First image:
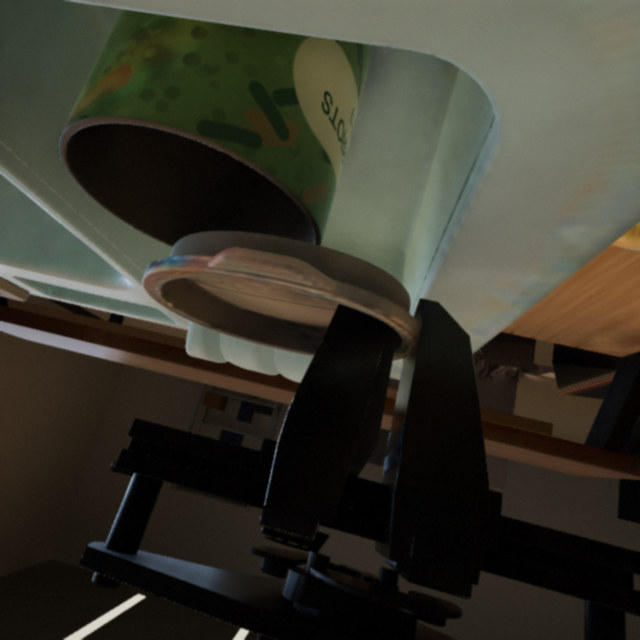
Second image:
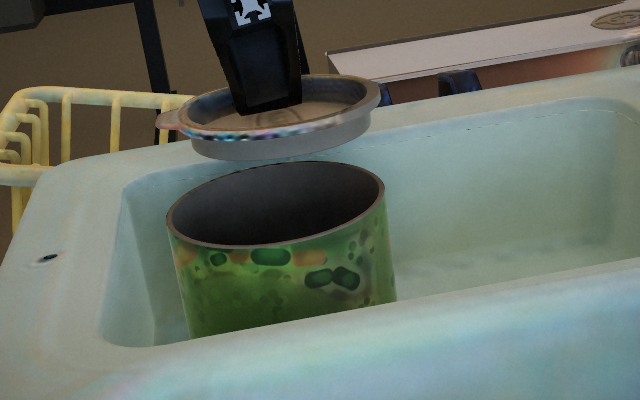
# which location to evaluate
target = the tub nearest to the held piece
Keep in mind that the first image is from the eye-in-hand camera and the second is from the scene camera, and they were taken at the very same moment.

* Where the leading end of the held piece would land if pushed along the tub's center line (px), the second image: (284,166)
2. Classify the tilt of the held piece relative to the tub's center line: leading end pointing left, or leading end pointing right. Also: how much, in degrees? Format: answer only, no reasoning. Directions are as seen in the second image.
1 degree left
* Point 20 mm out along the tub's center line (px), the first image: (169,287)
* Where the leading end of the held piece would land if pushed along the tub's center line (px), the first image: (303,244)
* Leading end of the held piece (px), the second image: (279,131)
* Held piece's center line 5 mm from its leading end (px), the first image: (286,305)
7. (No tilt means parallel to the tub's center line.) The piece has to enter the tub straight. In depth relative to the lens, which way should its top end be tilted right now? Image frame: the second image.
Toward the lens
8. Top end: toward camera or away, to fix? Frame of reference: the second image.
toward
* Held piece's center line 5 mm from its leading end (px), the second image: (277,115)
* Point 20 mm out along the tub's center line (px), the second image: (264,132)
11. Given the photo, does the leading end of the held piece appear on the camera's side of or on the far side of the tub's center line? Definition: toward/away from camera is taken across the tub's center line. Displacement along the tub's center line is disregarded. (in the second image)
Far side
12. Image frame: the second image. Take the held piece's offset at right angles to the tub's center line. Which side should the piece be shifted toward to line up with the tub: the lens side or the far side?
the lens side
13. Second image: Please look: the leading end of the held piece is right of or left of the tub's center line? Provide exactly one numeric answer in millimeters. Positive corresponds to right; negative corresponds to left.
4
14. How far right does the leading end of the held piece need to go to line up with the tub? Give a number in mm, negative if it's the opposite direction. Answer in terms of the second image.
-4
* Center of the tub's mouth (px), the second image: (275,199)
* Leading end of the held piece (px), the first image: (291,286)
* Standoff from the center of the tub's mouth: 11 mm
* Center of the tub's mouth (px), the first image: (197,213)
